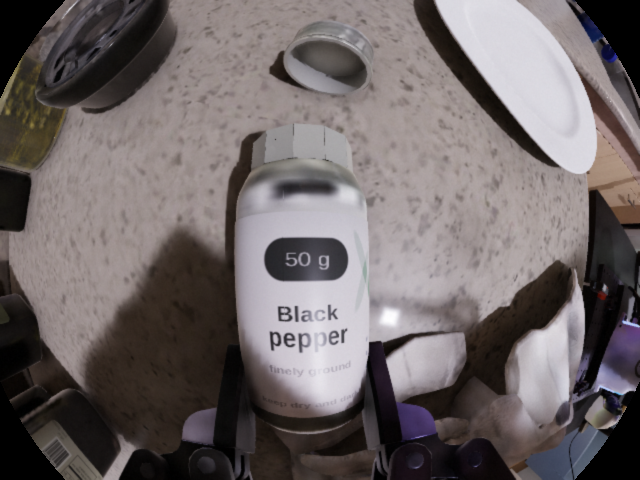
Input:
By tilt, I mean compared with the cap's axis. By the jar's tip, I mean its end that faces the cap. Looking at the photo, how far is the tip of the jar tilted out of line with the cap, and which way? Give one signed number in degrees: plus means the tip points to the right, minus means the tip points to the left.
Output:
-14°
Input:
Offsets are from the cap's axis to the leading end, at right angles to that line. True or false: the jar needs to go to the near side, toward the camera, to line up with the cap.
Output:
False
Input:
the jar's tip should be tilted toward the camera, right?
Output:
yes
